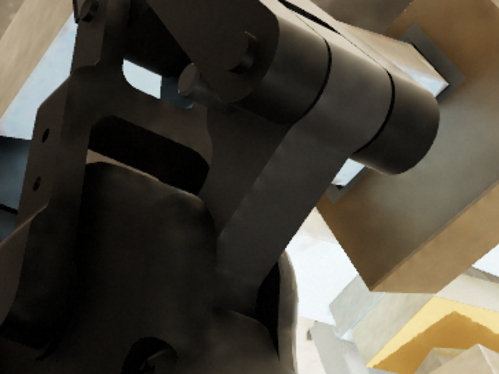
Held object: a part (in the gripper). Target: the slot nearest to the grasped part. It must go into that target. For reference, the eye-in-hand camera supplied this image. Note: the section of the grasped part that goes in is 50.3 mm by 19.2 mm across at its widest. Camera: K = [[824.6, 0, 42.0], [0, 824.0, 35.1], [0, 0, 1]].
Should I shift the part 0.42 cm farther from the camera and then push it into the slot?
Yes. It's already straight, so go ahead.

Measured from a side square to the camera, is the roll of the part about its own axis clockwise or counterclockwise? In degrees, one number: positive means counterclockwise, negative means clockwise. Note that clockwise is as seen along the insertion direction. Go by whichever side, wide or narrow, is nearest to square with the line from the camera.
-35

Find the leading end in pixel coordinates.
(377, 116)

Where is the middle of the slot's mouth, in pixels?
(372, 115)

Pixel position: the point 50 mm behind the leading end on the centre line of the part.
(281, 94)

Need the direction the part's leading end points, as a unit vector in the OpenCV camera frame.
[0.82, 0.19, 0.55]

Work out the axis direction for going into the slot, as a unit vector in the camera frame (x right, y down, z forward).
[0.83, 0.18, 0.53]

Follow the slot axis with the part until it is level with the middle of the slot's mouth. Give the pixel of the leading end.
(383, 117)

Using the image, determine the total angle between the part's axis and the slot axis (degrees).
1°
